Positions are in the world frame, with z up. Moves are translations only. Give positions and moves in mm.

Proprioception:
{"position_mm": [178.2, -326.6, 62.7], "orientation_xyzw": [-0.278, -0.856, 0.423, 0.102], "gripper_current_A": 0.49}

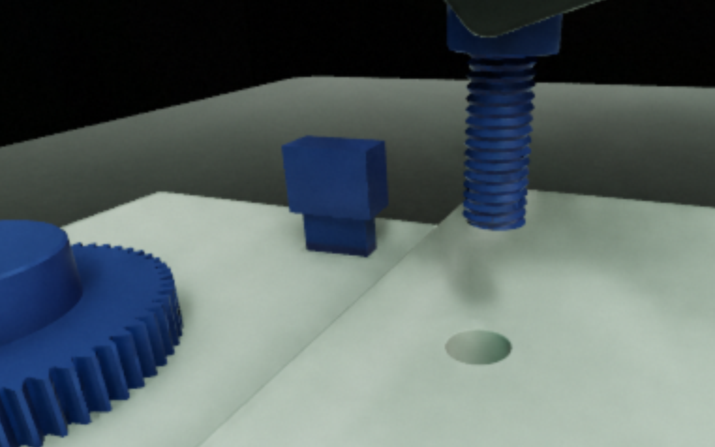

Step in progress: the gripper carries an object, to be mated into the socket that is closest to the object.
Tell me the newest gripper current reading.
0.49 A

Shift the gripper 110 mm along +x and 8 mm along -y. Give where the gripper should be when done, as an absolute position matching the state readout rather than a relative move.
[288.2, -334.6, 62.7]

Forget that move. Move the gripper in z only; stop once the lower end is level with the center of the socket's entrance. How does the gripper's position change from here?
[0.0, 0.0, -18.7]
